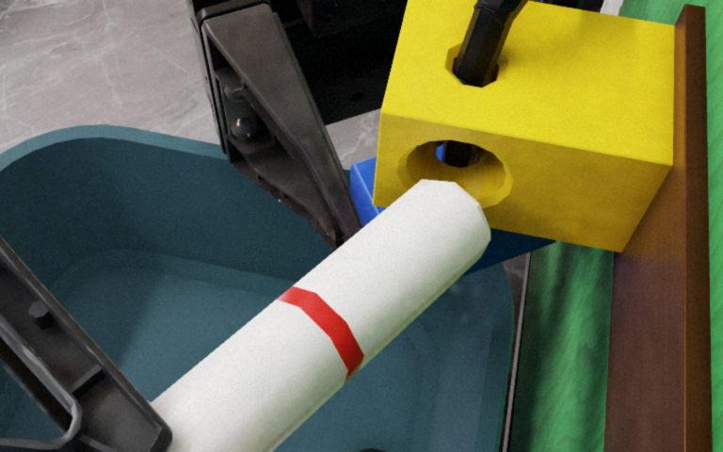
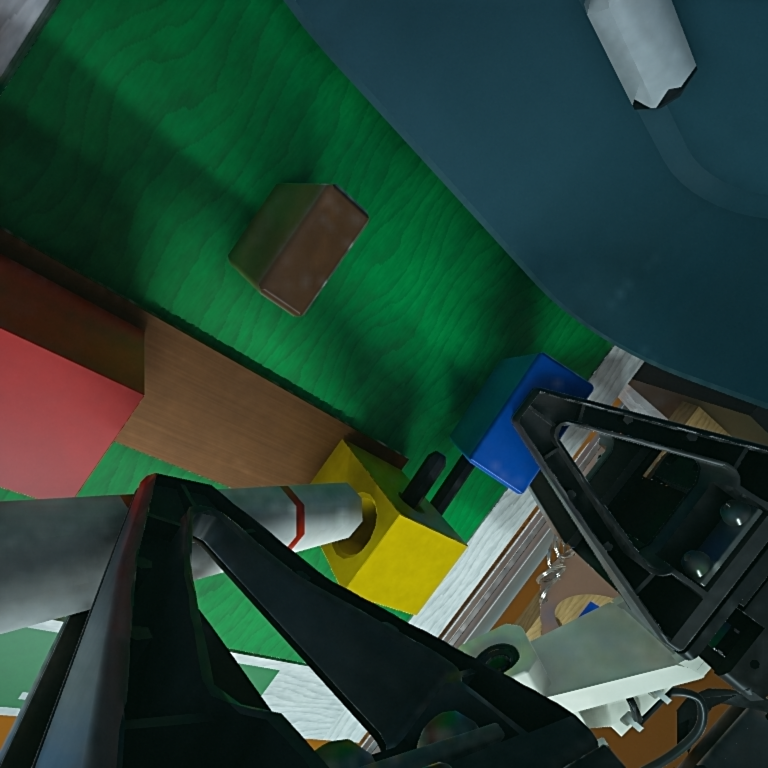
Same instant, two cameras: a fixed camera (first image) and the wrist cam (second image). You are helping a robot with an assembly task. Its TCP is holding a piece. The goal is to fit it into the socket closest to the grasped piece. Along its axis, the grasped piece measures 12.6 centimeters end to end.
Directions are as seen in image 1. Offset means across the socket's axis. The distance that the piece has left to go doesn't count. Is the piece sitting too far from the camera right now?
Yes
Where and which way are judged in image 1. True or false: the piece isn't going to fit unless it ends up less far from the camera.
True
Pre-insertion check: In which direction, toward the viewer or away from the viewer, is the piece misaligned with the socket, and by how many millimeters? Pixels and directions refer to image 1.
Away from the viewer, 2.5 mm
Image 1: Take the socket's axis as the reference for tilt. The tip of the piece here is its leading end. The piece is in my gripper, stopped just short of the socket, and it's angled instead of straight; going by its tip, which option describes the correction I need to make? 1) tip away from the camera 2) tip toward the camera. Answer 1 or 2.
2
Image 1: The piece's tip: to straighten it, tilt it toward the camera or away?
Toward, by 4.4°.
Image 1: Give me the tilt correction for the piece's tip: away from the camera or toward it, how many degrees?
Toward the camera, 4.4°
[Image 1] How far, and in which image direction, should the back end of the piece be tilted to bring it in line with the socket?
32.1° to the right
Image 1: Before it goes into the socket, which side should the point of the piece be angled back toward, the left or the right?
It should be angled back toward the left.
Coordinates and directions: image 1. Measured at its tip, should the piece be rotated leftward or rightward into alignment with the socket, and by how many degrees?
Leftward, 32.1°
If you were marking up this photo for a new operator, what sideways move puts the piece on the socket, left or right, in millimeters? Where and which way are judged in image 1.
Left, 1.9 mm
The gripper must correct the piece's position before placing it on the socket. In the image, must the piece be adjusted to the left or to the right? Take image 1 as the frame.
To the left
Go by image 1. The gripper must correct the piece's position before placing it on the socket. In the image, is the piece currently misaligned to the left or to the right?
To the right
